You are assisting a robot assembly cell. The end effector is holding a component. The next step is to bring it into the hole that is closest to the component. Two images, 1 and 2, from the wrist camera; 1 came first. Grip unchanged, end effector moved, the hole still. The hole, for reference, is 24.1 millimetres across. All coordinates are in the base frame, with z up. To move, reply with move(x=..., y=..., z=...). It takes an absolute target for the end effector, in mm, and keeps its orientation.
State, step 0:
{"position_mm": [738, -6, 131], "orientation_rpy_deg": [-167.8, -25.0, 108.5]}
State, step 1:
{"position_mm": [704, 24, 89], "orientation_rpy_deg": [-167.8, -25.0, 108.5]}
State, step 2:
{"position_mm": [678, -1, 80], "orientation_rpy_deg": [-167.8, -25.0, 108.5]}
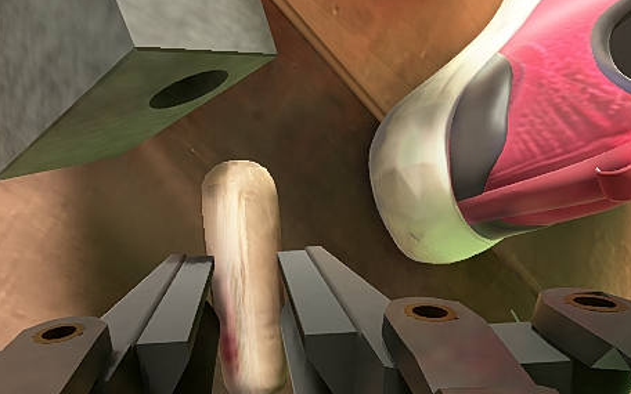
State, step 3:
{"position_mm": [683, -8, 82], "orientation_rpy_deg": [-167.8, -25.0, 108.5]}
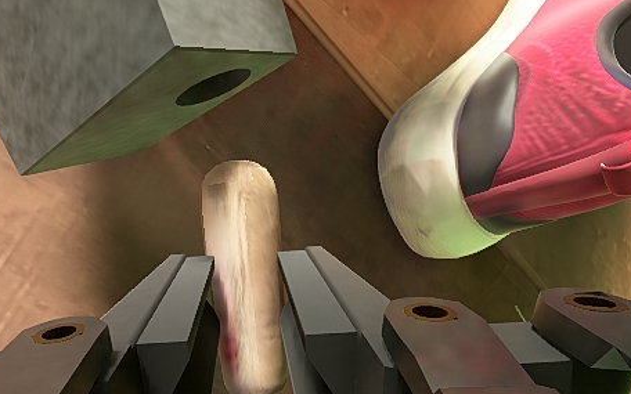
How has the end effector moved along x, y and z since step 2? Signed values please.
[5, -7, 2]

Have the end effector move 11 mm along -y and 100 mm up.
move(x=683, y=-19, z=182)
